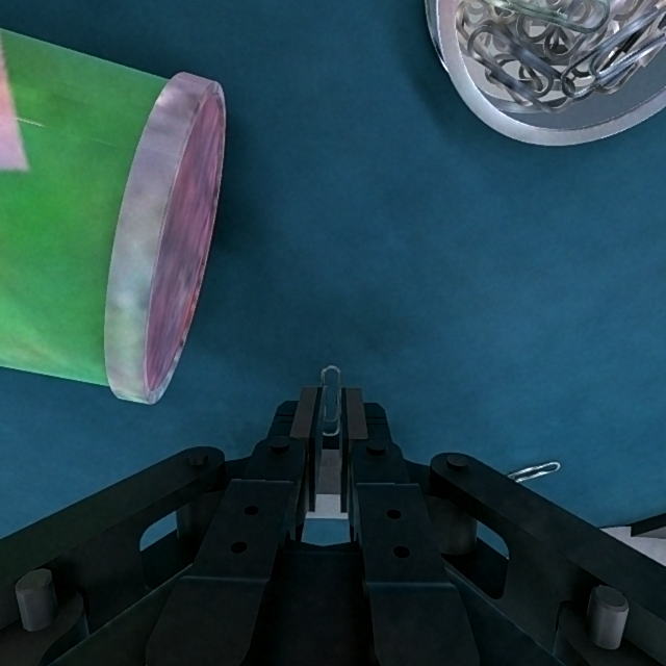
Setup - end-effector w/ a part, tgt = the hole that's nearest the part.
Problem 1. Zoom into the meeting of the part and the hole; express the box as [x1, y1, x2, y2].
[230, 330, 390, 490]
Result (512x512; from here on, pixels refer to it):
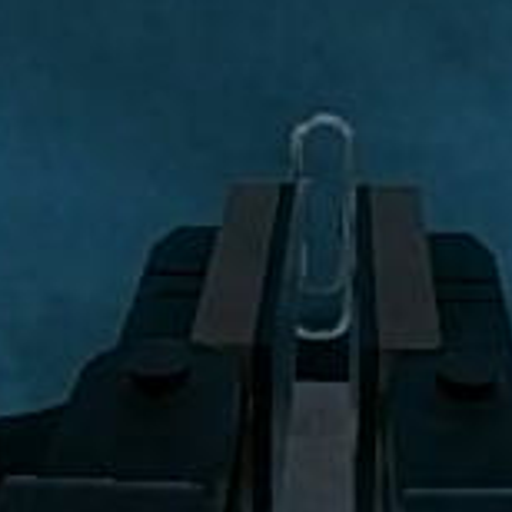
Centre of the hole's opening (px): (278, 422)
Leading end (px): (316, 338)
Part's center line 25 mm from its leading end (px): (328, 140)
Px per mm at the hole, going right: 8.2
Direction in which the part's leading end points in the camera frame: [-0.05, 0.90, 0.44]
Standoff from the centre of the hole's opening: 25 mm
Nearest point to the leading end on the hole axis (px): (298, 335)
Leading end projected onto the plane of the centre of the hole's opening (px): (294, 424)
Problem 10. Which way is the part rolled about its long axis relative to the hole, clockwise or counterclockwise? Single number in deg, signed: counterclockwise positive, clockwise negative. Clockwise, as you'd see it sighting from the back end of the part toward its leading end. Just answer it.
-5
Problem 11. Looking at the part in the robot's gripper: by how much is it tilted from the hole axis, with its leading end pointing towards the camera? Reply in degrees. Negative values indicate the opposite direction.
26
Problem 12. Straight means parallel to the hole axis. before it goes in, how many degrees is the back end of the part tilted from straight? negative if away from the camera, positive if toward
-26°
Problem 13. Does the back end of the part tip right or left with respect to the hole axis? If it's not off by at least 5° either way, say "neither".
Left
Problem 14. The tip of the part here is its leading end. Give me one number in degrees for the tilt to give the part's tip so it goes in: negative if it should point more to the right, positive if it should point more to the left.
+8°
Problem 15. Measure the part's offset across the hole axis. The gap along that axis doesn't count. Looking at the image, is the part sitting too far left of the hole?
No
